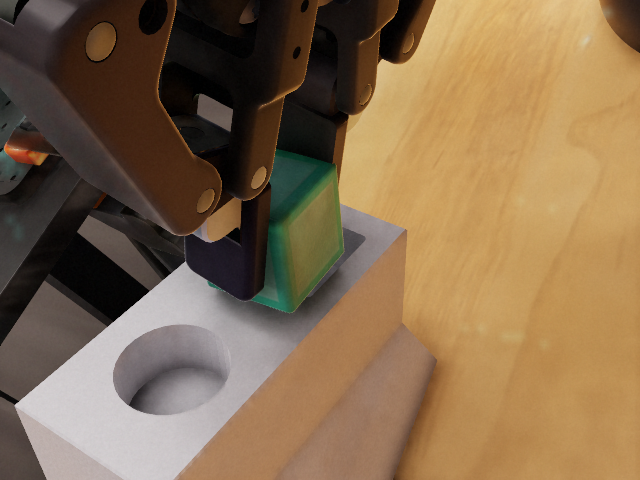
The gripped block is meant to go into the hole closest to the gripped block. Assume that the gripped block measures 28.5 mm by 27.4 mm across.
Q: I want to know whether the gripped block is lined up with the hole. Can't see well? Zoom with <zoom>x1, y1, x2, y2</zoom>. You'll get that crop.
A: <zoom>70, 150, 400, 480</zoom>
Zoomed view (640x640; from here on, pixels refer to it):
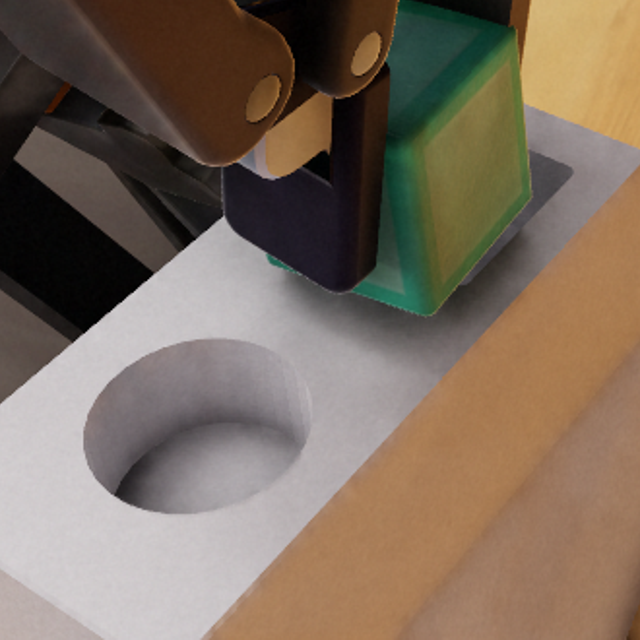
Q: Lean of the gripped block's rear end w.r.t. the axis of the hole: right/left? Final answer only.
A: Left
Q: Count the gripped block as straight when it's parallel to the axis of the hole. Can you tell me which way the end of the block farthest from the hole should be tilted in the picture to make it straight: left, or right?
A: Right
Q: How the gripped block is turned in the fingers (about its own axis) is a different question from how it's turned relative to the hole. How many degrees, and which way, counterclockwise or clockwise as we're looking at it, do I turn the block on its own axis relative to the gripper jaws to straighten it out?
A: 5 degrees clockwise
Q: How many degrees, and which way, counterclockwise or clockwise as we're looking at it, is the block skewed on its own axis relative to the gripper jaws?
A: 5 degrees counterclockwise
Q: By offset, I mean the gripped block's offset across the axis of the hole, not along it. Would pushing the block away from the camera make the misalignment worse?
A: No
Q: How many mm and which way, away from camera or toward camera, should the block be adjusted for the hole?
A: 12 mm away from the camera.
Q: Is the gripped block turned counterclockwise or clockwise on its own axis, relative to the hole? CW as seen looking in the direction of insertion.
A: Counterclockwise
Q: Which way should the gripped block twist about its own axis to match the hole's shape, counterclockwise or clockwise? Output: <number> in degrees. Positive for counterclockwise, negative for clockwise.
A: -4
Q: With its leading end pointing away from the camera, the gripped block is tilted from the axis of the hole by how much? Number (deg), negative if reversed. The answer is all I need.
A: -3
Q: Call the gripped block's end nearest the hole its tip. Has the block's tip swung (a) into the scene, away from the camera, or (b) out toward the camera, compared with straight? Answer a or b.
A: b
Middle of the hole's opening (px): [441, 191]
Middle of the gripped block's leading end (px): [402, 231]
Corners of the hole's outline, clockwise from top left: [300, 213], [422, 105], [578, 169], [462, 289]
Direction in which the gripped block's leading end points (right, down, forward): [0.09, 0.79, 0.60]
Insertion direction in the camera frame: [0.03, 0.76, 0.65]
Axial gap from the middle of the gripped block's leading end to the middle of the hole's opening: 3 mm
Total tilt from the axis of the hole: 5°
